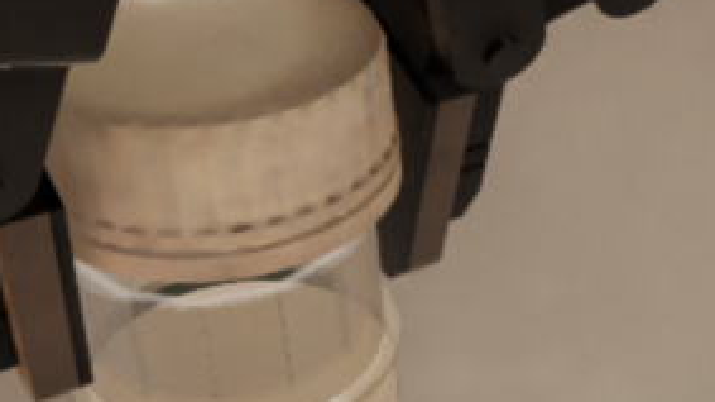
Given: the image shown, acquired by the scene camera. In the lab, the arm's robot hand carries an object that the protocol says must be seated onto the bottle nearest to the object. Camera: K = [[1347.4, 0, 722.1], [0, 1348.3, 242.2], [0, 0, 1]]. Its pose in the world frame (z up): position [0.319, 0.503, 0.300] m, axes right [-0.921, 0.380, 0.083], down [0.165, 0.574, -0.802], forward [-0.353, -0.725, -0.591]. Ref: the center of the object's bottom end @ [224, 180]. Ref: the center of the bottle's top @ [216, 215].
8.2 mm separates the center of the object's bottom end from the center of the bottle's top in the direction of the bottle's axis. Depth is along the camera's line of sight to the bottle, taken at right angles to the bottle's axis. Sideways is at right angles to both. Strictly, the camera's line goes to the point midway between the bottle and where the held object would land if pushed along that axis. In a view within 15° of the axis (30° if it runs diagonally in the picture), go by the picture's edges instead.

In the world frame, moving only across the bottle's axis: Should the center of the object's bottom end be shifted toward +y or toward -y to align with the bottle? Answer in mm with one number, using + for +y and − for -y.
-4.9
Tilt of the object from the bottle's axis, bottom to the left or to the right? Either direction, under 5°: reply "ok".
ok
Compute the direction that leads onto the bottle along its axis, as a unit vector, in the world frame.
[0.00, 0.00, -1.00]
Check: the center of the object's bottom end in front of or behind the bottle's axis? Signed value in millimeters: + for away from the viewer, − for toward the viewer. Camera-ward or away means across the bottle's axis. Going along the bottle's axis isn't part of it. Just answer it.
-4.9
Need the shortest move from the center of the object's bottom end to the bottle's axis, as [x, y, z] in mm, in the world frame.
[1.5, -4.9, 0.0]
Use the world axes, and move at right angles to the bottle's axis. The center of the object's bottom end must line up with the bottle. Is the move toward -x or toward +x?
+x
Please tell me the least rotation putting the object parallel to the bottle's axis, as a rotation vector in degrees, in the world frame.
[-1, 0, 0]
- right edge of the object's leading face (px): [398, 156]
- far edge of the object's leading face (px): [210, 97]
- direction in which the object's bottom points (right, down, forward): [-0.07, 0.81, 0.58]
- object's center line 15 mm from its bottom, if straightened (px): [206, 69]
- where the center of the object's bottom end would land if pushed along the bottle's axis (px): [233, 235]
